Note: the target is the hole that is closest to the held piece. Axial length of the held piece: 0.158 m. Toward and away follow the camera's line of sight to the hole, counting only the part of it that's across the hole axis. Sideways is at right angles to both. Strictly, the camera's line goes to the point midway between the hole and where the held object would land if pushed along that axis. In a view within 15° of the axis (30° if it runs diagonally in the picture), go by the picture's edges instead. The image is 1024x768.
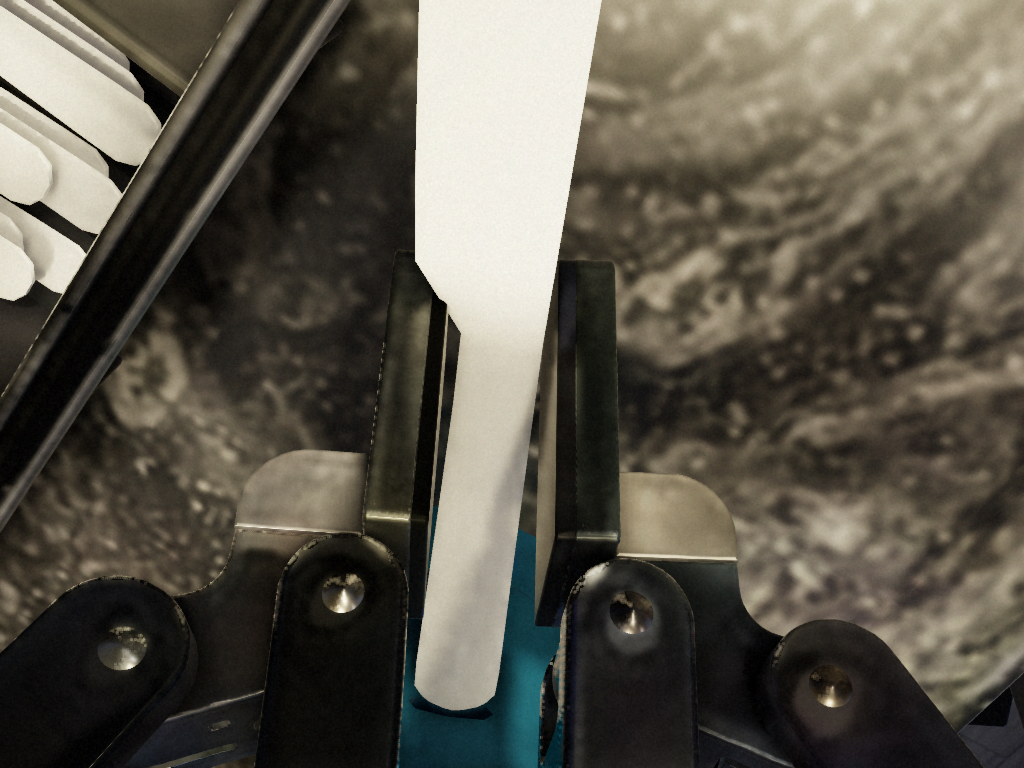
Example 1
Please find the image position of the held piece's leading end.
(453, 706)

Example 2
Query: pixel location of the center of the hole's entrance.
(450, 708)

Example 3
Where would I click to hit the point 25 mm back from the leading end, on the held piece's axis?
(461, 614)

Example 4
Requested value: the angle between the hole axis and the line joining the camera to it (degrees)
17

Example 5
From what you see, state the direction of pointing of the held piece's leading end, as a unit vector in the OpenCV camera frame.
[-0.08, 0.72, 0.69]

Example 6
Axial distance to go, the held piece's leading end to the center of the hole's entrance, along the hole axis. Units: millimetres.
1.0 mm

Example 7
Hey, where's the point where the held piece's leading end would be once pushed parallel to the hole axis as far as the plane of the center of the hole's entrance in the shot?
(452, 707)

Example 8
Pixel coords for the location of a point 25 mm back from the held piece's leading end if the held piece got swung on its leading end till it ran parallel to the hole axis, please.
(481, 657)

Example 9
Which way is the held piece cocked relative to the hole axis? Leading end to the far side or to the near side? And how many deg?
10° to the near side

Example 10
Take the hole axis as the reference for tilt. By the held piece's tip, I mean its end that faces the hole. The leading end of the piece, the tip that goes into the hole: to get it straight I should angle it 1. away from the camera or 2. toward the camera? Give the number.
1

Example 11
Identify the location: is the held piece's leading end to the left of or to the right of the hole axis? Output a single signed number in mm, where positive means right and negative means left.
0.2

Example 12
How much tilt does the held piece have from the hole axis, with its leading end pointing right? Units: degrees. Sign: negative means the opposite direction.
12

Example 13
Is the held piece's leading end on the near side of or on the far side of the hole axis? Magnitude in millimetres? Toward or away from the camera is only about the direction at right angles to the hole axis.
0.3 mm to the far side

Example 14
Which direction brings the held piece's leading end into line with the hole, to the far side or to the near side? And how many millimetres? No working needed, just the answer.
0.3 mm to the near side
